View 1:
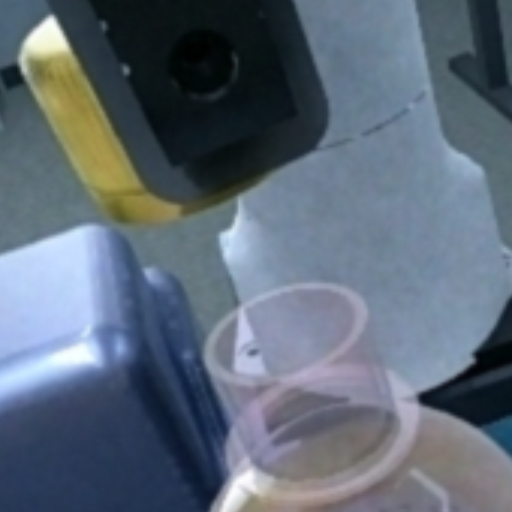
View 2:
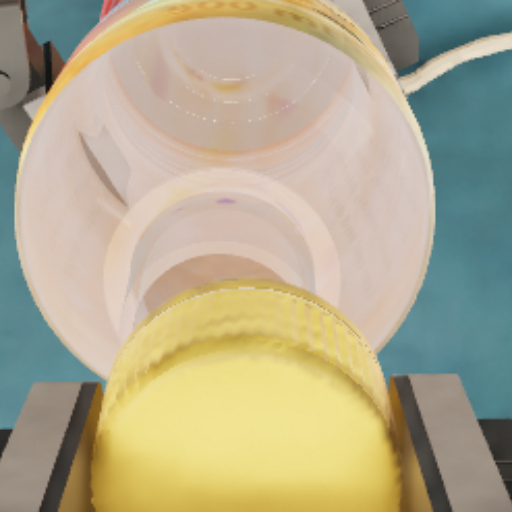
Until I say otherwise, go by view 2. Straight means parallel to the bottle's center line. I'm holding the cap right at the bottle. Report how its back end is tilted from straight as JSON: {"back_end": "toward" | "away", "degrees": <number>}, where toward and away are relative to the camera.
{"back_end": "toward", "degrees": 4}

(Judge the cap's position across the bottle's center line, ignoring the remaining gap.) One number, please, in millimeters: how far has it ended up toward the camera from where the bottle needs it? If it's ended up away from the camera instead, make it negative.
+2 mm

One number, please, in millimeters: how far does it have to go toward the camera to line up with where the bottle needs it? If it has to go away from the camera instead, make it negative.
-2 mm

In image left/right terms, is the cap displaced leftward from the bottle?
No
